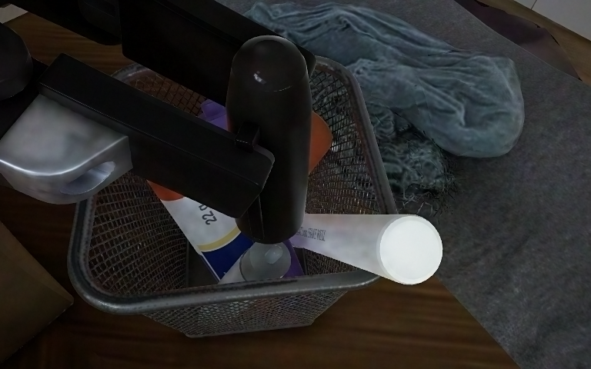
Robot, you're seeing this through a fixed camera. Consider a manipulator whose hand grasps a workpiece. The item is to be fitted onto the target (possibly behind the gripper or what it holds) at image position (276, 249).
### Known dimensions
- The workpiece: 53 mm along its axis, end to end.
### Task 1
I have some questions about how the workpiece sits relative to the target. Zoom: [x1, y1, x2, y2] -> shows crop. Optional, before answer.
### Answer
[180, 140, 300, 260]
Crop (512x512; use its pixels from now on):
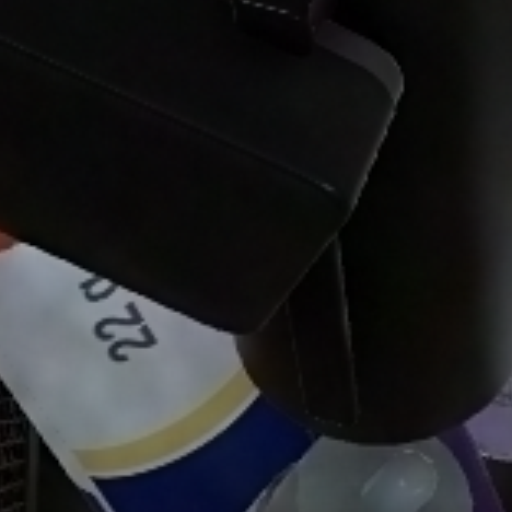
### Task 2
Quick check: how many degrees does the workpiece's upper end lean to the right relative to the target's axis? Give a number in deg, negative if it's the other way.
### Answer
0.0
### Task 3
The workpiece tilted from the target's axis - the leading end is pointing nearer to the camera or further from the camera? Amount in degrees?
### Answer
1.4° further
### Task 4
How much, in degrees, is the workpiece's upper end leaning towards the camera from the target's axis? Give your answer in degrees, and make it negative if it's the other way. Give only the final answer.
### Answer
+1.4
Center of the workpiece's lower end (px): [381, 310]
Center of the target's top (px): [409, 469]
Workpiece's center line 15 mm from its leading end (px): [381, 179]
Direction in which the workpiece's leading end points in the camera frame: [-0.05, 0.54, 0.84]
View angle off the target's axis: 24.8°
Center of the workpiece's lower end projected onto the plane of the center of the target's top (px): [382, 463]
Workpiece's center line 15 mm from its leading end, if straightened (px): [381, 174]
